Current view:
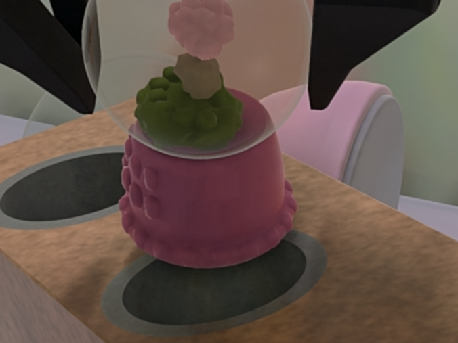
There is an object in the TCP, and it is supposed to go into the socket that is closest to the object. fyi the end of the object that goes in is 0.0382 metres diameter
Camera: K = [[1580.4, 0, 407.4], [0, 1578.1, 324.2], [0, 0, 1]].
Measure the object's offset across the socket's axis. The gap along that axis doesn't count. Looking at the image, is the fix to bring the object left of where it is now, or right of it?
The fix is to bring it left.
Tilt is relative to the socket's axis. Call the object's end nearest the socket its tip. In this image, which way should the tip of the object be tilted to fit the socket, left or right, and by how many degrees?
Right, 8.3 degrees
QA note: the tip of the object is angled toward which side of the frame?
Left
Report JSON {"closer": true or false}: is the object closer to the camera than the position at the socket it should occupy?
{"closer": false}
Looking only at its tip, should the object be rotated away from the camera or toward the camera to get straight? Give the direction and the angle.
Toward the camera, 15.9°
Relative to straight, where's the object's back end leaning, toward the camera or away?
It's leaning toward the camera.
